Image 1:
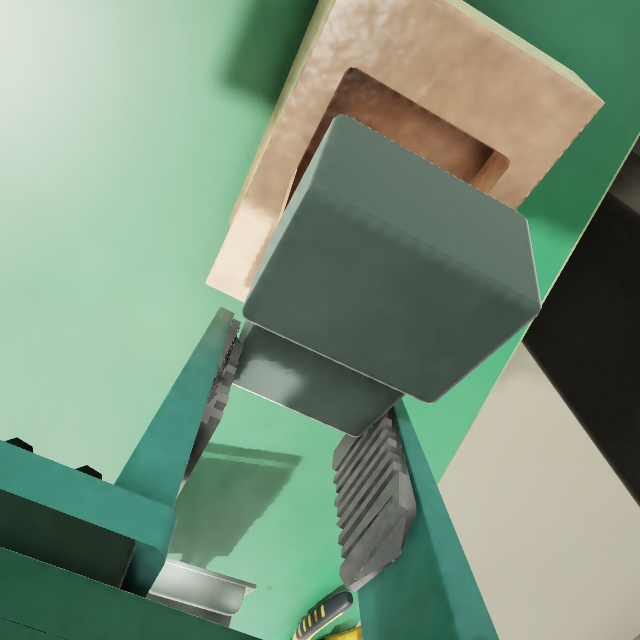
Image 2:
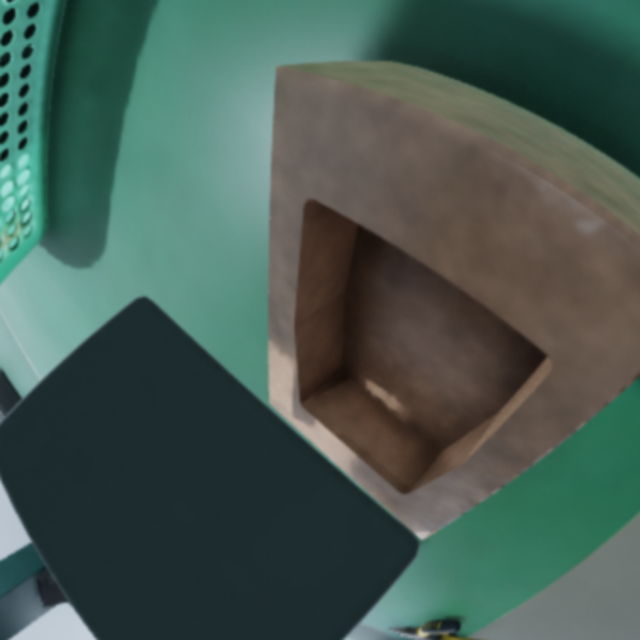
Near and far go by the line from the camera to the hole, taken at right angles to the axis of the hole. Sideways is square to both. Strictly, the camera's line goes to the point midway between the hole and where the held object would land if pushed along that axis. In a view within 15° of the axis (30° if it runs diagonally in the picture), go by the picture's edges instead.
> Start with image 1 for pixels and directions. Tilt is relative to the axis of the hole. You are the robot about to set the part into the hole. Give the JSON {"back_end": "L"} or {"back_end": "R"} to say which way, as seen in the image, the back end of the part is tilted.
{"back_end": "L"}

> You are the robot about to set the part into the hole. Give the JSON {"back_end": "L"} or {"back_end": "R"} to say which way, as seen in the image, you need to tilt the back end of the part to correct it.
{"back_end": "R"}

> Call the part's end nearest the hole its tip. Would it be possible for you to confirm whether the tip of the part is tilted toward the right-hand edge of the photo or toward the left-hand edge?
It is tilted toward the right-hand edge.

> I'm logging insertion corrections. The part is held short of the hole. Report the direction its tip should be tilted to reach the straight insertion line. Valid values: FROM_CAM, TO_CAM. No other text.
FROM_CAM
